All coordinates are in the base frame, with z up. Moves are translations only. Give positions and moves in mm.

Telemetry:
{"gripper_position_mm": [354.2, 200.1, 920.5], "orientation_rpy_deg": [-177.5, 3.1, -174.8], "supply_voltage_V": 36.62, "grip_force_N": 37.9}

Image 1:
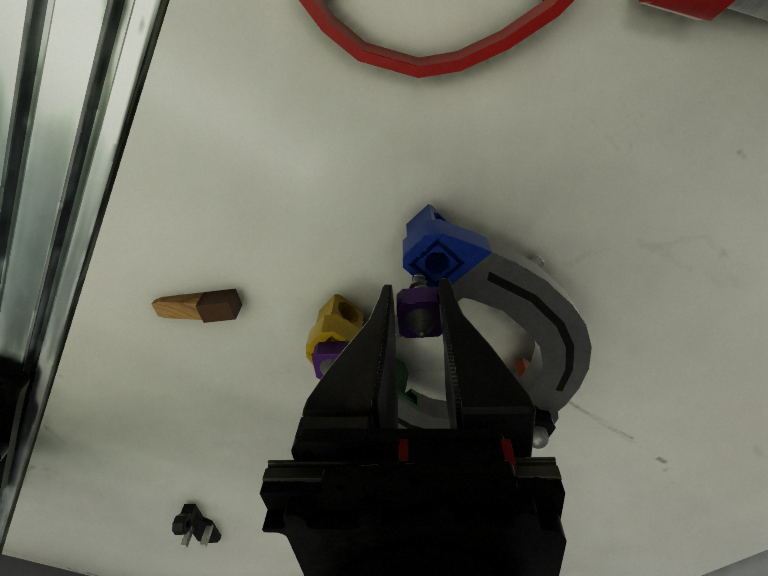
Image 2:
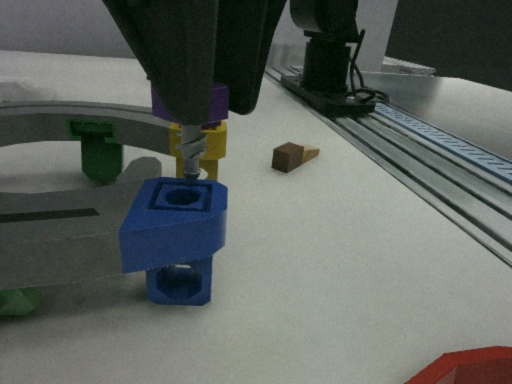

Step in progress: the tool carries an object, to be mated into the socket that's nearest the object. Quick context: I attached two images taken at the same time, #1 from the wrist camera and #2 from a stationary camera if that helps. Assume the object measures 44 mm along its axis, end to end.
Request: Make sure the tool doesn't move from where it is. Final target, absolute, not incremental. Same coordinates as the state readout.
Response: [354.2, 200.1, 920.5]
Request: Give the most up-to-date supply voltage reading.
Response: 36.62 V
